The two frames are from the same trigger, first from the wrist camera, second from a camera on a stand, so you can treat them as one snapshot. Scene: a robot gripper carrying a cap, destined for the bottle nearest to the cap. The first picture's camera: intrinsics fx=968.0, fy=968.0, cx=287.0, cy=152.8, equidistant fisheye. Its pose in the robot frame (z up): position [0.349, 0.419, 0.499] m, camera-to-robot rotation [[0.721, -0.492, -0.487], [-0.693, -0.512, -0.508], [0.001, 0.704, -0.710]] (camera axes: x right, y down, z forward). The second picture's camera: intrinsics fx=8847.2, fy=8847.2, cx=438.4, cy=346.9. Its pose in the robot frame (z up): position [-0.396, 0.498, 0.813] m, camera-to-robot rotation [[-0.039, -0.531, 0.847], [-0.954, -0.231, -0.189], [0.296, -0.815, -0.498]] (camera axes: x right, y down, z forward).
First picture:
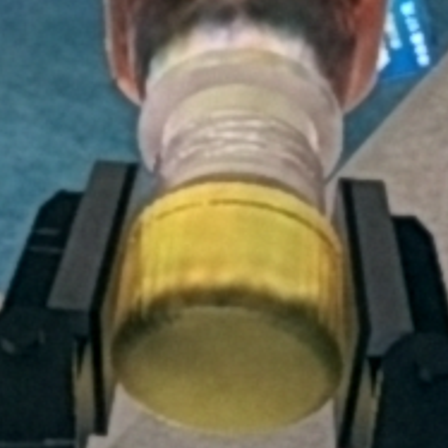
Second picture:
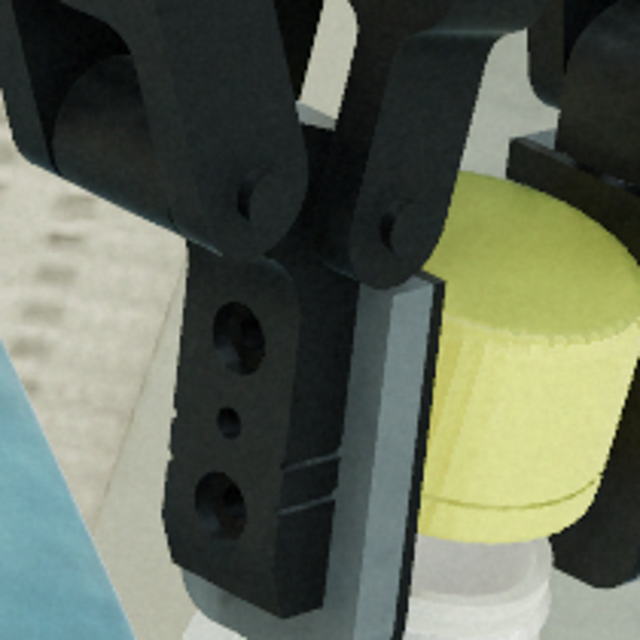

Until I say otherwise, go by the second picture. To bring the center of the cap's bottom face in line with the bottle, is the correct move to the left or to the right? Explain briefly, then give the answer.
Leading end at (427, 450), bottle at (421, 523)
Gap along the axis ≈ 6.8 mm
Pushed straight on, it lands at (405, 511)
Its miss has a component of 19.2 px to the left
Scale that way ≈ 11.14 px/mm
Offset = 19.2 / 11.14 = 1.7 mm
So: Right

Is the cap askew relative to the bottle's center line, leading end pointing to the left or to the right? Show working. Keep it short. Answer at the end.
Leading end at (427, 450)
20 mm back along its center line: (485, 263)
If it were straight, that would be at (494, 267)
The difference has a component of 9.7 px to the left
At about 11.32 px/mm, that's 9.7 / 11.32 = 0.9 mm
Its rear end leans asin(0.9 / 20) = 3° that way, so its leading end points to the right
So: Right
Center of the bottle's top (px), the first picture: (236, 229)
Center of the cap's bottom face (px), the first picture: (233, 256)
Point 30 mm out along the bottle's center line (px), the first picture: (228, 403)
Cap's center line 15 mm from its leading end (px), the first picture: (228, 340)
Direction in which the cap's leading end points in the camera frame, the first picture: [0.01, -0.67, 0.74]
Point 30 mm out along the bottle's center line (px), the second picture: (522, 249)
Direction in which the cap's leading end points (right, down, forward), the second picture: [-0.26, 0.83, 0.49]
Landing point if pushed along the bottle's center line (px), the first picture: (235, 220)
